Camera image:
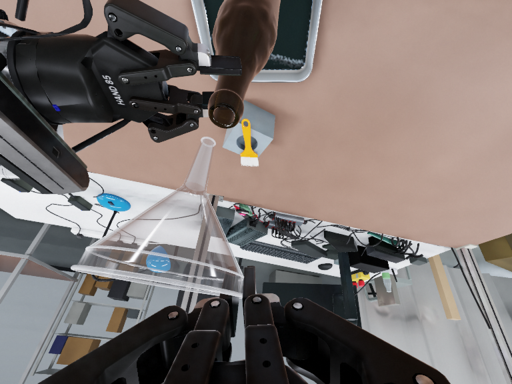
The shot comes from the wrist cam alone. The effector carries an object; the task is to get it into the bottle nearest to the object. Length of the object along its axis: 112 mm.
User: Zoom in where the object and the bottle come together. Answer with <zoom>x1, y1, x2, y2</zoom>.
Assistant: <zoom>150, 80, 270, 200</zoom>
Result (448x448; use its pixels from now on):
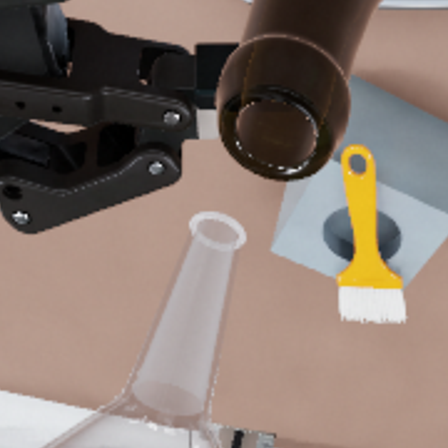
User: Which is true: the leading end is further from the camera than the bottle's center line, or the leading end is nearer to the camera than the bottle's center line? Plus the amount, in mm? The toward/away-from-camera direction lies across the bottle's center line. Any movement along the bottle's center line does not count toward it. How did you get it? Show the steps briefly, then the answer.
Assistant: Leading end at [218, 228], bottle at [275, 137]
Gap along the axis ≈ 34.4 mm
Pushed straight in, it lands at [248, 126]
Its miss has a component of 0.9 px nearer to the camera
Scale that way ≈ 3.23 px/mm
Offset = 0.9 / 3.23 = 0.3 mm
Answer: 0.3 mm nearer
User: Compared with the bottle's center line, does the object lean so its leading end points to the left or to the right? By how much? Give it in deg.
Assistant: 0°
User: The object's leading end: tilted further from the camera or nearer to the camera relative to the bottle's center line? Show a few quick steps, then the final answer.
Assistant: Leading end at [218, 228]
50 mm back along its center line: [157, 431]
If it were straight, that would be at [162, 418]
The difference has a component of 16.2 px further from the camera
At about 2.59 px/mm, that's 16.2 / 2.59 = 6.3 mm
Its rear end leans asin(6.3 / 50) = 7° that way, so its leading end points nearer to the camera
Answer: Nearer
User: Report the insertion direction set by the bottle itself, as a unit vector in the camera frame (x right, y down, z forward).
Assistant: [0.10, -0.83, 0.55]
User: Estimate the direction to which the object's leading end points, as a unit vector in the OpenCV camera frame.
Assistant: [0.15, -0.89, 0.44]
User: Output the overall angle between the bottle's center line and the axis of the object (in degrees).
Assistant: 7
